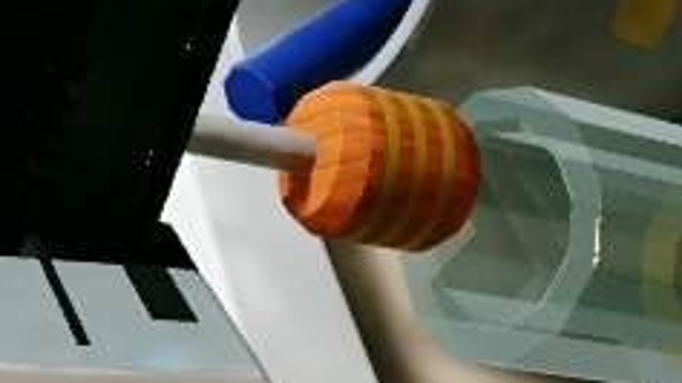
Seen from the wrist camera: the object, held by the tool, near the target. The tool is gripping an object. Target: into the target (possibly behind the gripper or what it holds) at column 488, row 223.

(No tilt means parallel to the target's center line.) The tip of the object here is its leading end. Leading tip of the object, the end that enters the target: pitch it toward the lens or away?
Away
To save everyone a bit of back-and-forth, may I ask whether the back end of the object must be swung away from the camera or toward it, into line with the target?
Toward
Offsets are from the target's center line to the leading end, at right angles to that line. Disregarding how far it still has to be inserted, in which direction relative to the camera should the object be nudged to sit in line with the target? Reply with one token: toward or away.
toward
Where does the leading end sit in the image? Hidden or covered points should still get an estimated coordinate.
[442, 179]
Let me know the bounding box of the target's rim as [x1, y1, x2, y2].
[420, 122, 568, 327]
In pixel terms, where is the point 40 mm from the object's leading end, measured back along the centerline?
[229, 139]
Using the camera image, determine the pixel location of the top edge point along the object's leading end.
[453, 113]
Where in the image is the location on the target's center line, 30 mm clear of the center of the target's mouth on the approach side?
[341, 194]
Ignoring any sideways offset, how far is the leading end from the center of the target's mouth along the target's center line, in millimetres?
6 mm
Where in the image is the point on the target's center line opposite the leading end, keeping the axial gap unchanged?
[458, 217]
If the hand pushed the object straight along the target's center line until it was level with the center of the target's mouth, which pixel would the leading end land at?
[471, 186]
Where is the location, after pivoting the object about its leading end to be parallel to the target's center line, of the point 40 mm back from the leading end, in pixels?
[240, 137]
